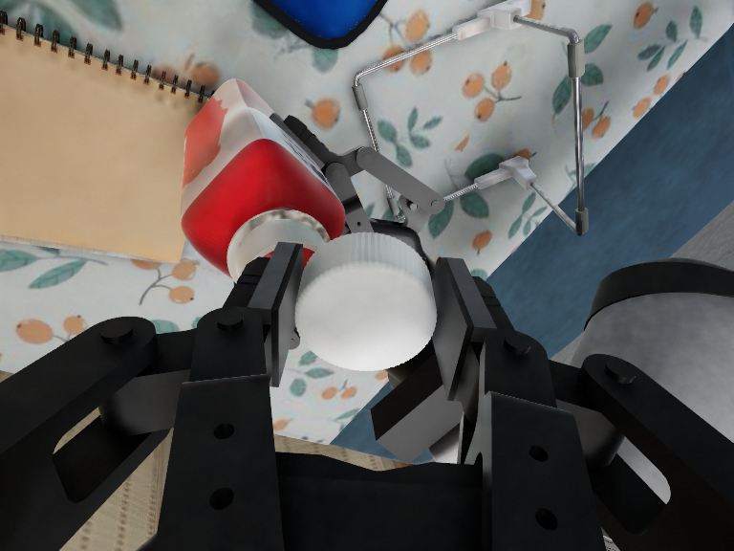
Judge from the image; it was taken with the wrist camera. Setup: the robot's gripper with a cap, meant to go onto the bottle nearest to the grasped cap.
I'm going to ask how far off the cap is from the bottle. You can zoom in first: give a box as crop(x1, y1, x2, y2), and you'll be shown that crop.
crop(230, 150, 520, 440)
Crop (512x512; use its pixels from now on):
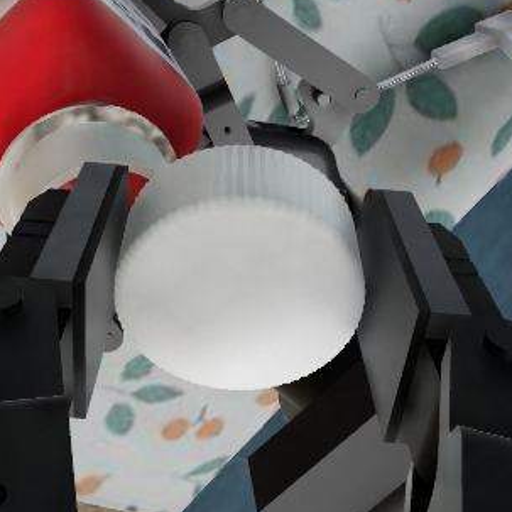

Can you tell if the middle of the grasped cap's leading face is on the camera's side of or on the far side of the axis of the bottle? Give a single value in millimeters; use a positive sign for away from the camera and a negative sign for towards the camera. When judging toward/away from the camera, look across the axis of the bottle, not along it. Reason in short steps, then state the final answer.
Leading end at (240, 244), bottle at (105, 233)
Gap along the axis ≈ 24.1 mm
Pushed straight on, it lands at (199, 176)
Its miss has a component of 13.0 px towards the camera
Scale that way ≈ 3.99 px/mm
Offset = 13.0 / 3.99 = 3.3 mm
Final answer: -3.3

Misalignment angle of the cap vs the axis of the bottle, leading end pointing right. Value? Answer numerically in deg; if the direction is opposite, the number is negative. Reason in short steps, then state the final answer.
Leading end at (240, 244)
10 mm back along its center line: (239, 280)
If it were straight, that would be at (260, 279)
The difference has a component of 19.7 px left
At about 5.97 px/mm, that's 19.7 / 5.97 = 3.3 mm
Its back end leans asin(3.3 / 10) = 19° that way, so its leading end points right
Final answer: +19

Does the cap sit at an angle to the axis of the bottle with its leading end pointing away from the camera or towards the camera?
away

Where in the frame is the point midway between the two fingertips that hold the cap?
(243, 241)

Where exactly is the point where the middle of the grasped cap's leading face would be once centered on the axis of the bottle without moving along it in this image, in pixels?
(132, 310)
